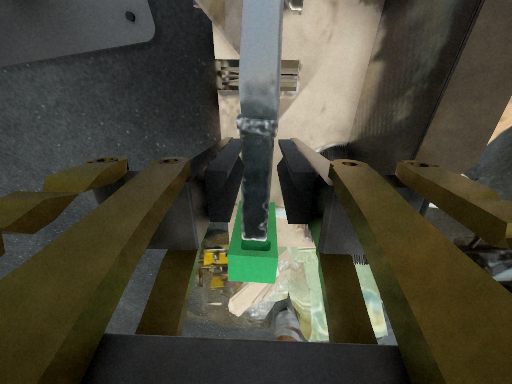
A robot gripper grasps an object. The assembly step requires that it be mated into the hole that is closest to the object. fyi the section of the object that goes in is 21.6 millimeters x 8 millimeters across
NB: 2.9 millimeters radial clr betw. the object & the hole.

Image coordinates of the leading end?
(254, 238)
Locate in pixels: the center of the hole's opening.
(255, 244)
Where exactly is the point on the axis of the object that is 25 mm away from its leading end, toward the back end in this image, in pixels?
(254, 216)
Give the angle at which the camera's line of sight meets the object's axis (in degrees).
44
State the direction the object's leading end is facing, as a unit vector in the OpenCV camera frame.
[-0.02, 0.85, 0.53]
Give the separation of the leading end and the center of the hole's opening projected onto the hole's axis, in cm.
1.09
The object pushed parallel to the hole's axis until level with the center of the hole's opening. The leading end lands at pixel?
(253, 247)
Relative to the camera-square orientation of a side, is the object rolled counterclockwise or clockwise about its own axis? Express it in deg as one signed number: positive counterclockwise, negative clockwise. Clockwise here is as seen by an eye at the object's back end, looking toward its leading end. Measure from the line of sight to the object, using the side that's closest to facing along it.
-4
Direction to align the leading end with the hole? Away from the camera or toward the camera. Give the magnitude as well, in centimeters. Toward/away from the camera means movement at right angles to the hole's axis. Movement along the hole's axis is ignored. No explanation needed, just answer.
0.34 cm away
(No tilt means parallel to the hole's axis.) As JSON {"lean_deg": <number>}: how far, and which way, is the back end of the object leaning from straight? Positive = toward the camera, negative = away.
{"lean_deg": 2}
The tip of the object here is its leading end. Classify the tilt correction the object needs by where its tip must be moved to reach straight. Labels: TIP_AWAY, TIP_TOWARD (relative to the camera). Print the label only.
TIP_TOWARD
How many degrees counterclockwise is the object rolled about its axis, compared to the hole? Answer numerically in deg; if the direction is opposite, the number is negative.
-2
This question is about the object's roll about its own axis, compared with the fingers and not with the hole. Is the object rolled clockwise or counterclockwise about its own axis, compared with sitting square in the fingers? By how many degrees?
3° clockwise
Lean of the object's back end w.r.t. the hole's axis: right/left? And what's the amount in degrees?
1° left
